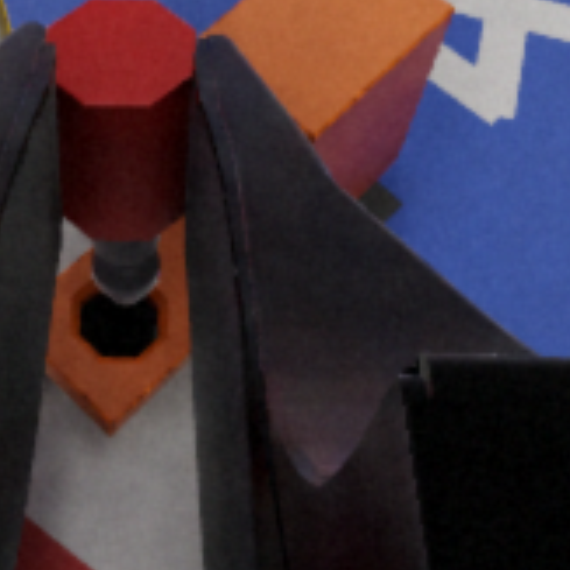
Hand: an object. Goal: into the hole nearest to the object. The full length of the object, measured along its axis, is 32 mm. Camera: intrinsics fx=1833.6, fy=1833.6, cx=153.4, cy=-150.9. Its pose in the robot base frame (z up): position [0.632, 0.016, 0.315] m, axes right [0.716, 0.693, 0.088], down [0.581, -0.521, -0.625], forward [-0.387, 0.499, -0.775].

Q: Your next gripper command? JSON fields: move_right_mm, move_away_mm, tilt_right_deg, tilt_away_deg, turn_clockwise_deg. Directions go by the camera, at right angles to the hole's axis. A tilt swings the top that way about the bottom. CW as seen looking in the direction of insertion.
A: {"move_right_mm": -0.3, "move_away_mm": 2.2, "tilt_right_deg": 7, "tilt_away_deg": -11, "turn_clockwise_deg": 0}

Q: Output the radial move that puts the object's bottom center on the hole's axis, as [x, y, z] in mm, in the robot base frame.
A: [-1.5, 1.6, 0.0]

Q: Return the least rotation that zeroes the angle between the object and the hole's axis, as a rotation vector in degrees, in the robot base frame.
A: [4, 12, 0]

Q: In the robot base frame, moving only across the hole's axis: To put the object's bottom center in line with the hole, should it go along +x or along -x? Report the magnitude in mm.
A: 1.5 mm -x
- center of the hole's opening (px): (119, 316)
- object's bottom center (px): (126, 295)
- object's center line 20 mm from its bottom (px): (122, 146)
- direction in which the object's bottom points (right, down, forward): [0.01, 0.77, 0.64]
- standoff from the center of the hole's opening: 9.3 mm
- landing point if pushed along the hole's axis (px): (119, 338)
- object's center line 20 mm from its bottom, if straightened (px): (145, 187)
